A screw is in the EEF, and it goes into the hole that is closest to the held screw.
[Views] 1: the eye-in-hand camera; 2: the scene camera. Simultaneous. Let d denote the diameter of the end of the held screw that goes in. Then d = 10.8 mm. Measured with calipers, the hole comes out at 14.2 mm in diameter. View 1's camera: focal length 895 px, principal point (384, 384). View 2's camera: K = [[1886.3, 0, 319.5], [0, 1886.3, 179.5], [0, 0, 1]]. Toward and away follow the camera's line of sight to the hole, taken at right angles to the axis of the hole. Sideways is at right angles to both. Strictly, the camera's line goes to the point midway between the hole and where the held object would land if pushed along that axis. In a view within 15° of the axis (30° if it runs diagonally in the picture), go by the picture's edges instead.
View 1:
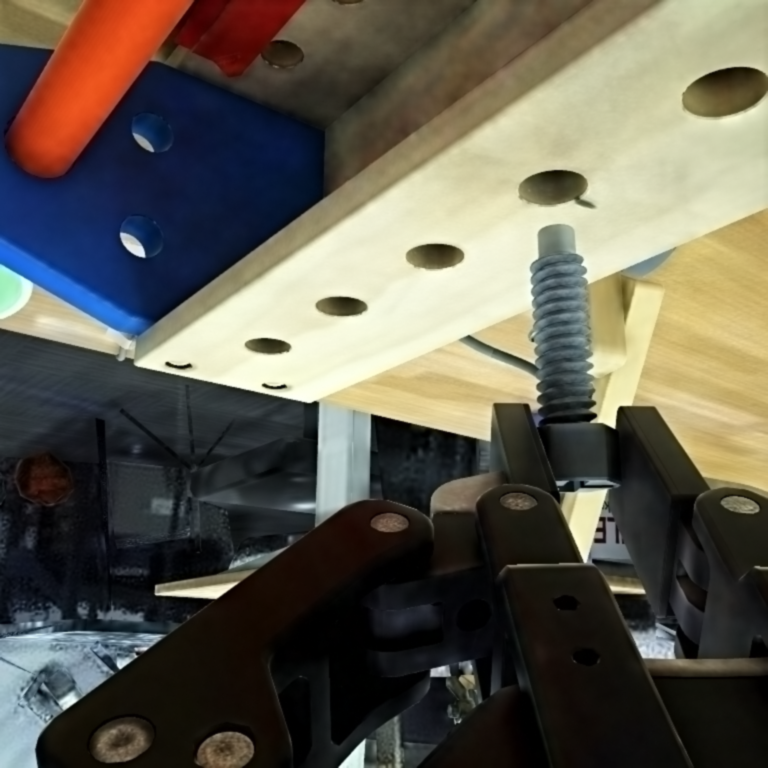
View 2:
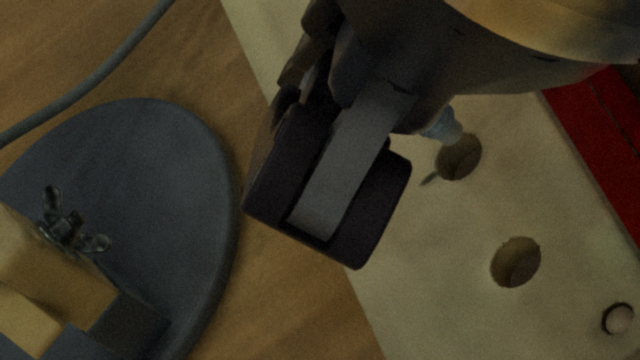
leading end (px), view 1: (555, 230)
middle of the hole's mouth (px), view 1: (552, 189)
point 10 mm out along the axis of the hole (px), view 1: (555, 231)
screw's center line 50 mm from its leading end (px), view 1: (571, 480)
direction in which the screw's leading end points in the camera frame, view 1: [-0.01, -0.97, 0.25]
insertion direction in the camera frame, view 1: [0.01, -0.95, 0.31]
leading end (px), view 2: (452, 134)
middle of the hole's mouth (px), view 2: (458, 156)
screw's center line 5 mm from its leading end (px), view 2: (441, 125)
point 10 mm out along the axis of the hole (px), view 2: (439, 139)
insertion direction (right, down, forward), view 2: [0.55, 0.45, 0.70]
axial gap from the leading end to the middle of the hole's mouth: 13 mm
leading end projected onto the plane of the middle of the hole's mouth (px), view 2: (476, 156)
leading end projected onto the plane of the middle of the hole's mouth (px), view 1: (552, 174)
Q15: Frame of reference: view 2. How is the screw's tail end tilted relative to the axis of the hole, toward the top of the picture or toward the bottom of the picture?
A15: down
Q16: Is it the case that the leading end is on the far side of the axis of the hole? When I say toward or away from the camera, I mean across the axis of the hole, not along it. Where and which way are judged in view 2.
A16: no
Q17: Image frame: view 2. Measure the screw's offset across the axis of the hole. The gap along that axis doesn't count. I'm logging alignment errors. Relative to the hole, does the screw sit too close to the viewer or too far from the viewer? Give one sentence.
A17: It sits too close to the viewer.
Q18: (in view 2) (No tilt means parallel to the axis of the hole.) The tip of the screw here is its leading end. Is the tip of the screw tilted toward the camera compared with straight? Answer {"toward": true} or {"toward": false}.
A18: {"toward": true}
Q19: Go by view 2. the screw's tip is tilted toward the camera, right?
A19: yes
